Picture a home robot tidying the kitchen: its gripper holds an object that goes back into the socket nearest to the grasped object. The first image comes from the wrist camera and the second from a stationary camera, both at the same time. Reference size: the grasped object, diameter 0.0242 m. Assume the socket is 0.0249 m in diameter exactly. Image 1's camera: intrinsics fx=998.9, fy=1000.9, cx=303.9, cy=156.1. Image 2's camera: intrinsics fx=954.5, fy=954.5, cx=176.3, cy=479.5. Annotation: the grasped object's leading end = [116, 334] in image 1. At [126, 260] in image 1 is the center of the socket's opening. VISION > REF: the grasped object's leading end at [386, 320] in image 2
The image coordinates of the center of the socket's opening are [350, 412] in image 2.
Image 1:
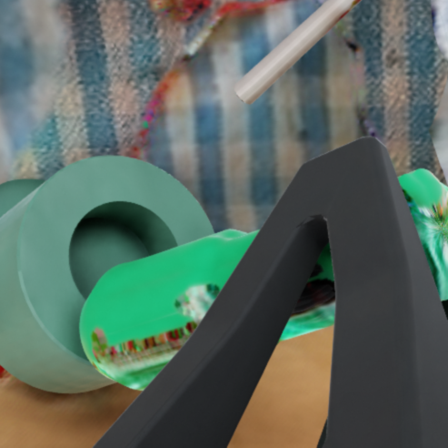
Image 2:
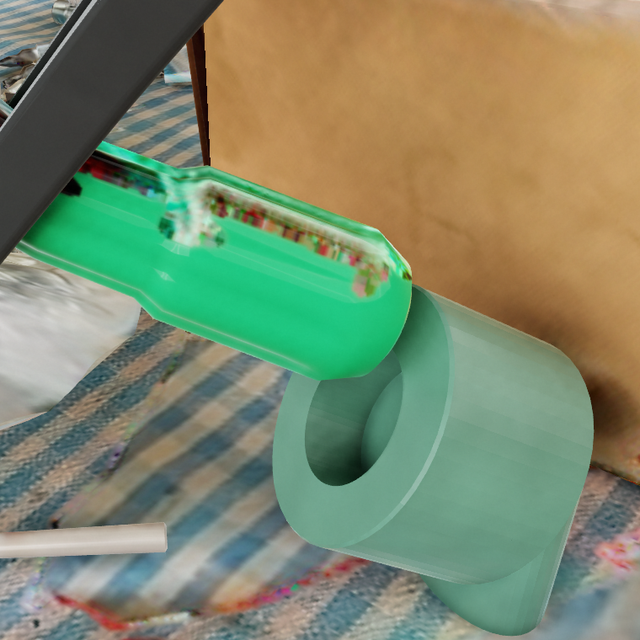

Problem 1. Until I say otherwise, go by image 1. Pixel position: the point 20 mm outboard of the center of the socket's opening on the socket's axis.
[172, 235]
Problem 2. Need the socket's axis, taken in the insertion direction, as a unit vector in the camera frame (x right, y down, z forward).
[-0.57, 0.31, 0.76]
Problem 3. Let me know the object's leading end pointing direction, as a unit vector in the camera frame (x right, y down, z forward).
[-0.72, 0.31, 0.62]
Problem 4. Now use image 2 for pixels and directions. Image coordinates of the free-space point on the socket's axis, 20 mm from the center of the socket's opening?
[249, 377]
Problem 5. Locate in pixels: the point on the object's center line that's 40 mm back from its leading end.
[144, 232]
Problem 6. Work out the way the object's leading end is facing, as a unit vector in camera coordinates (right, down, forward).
[0.93, 0.28, 0.24]
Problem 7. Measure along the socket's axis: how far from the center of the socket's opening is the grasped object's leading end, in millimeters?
3.8 mm
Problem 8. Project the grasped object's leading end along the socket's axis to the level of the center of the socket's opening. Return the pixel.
[405, 327]
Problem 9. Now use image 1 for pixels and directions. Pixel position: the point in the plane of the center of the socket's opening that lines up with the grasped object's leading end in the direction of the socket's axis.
[108, 337]
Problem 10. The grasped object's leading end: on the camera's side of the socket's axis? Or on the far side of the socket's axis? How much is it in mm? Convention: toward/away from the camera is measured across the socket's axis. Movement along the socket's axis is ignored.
camera's side, 10.9 mm
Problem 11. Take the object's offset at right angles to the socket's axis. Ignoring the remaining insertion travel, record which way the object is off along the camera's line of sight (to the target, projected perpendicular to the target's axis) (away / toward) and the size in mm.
Toward, 10.9 mm
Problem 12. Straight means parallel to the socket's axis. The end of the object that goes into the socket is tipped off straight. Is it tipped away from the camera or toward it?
toward
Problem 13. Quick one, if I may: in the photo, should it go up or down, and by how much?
Up, 12.3 mm
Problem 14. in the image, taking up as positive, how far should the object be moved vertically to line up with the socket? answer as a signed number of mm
+12.3 mm
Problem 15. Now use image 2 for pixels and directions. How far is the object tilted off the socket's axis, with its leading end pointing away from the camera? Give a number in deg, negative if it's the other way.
-12
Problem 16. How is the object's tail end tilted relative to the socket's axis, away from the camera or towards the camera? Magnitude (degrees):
away, 12°
